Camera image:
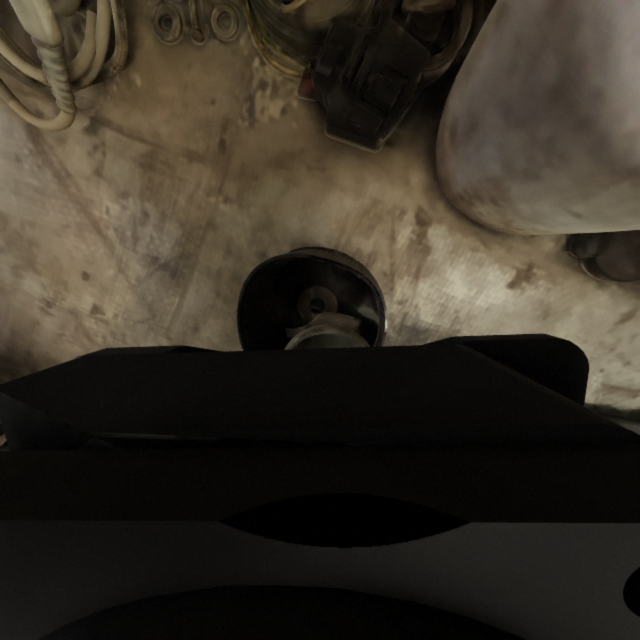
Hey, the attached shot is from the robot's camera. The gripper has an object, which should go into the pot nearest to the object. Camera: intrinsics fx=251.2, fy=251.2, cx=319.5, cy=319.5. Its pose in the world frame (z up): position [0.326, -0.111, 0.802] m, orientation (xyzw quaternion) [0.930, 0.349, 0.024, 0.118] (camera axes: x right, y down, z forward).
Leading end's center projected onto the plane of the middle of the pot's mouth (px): (327, 362)

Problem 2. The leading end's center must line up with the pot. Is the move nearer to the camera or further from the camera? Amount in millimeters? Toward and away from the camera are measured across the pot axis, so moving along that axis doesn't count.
Nearer, 13.9 mm

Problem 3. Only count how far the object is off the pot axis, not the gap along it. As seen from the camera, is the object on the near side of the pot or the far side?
far

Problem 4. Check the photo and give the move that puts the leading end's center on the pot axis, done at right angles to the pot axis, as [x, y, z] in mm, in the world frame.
[-17.4, 5.2, 0.0]
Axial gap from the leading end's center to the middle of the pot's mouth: 4.6 mm

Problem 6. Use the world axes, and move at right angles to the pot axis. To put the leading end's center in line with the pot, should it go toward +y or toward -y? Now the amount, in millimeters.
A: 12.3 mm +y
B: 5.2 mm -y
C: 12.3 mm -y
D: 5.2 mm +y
D

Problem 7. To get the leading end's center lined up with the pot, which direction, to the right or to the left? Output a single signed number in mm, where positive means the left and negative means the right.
11.7

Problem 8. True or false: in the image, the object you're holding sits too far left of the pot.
False

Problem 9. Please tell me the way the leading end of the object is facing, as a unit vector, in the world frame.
[-0.10, 0.14, -0.99]
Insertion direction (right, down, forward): [0.04, -0.24, 0.97]
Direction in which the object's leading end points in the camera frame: [0.06, -0.39, 0.92]
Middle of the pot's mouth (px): (307, 332)

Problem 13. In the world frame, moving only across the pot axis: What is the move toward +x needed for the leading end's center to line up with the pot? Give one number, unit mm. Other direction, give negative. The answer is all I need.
-17.4

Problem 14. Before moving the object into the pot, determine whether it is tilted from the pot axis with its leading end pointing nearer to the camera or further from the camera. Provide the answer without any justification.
Nearer
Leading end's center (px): (327, 366)
